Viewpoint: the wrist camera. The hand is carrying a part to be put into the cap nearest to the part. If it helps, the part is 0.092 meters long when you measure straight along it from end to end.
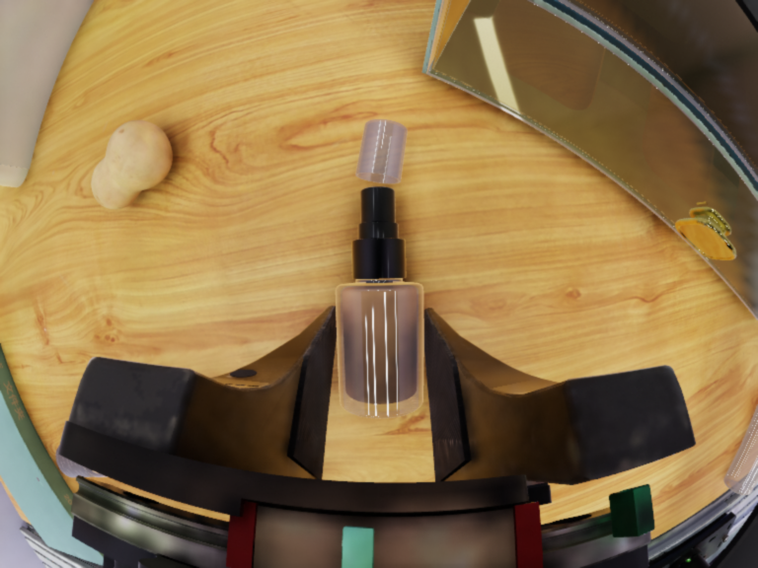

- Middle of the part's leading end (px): [377, 190]
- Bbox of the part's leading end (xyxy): [360, 185, 394, 194]
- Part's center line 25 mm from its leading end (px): [378, 248]
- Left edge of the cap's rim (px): [357, 175]
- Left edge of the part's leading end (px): [360, 190]
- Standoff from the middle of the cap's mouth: 5.1 mm
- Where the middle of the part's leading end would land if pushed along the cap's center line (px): [379, 178]

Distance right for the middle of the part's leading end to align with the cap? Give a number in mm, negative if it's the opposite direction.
-0.6

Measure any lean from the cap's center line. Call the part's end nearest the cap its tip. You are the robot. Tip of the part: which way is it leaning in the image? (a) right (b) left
b

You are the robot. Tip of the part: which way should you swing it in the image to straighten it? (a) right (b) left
a

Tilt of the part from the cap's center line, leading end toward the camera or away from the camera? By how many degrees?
4° away

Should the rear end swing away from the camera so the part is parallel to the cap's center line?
Yes

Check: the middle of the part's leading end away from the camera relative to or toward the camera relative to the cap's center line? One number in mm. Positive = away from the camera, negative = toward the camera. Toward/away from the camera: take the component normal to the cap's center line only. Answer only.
0.5
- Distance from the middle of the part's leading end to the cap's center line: 0.8 mm
